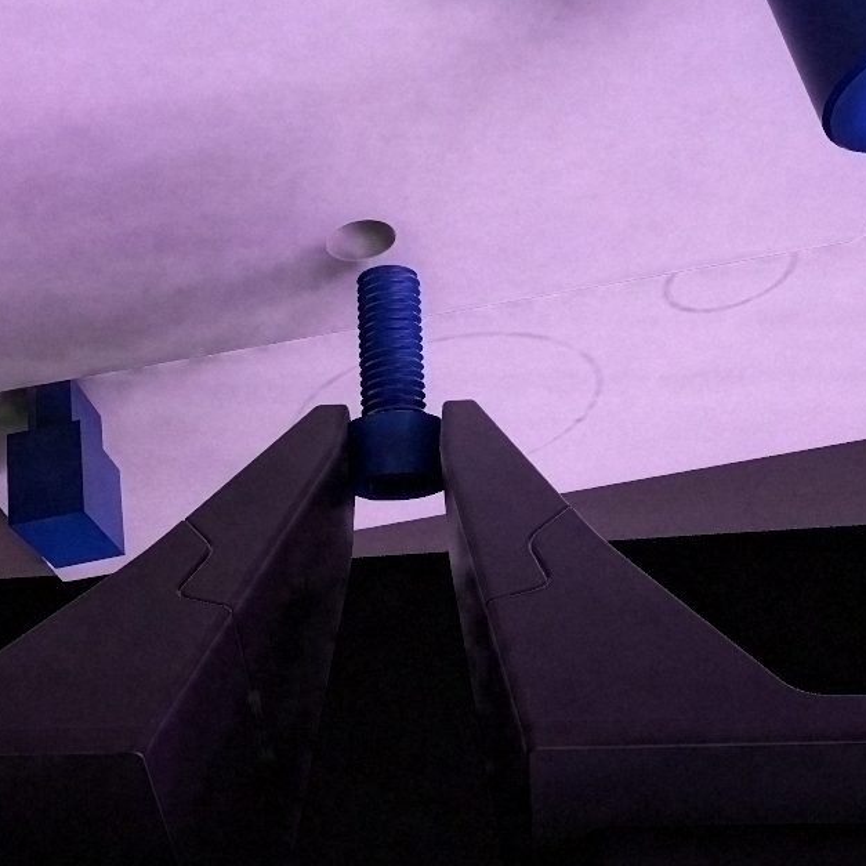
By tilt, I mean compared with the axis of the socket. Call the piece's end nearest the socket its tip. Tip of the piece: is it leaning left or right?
Right.
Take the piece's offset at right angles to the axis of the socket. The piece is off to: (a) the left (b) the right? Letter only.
b
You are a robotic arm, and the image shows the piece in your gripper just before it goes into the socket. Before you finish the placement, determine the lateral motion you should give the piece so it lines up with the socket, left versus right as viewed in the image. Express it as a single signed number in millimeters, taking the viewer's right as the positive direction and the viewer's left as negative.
-2.5 mm
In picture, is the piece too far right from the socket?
Yes
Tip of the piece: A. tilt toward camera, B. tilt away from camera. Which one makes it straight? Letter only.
B
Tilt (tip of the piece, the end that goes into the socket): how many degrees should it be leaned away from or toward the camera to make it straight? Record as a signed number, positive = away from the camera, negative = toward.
8°
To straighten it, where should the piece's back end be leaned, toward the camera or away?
It should be leaned toward the camera.
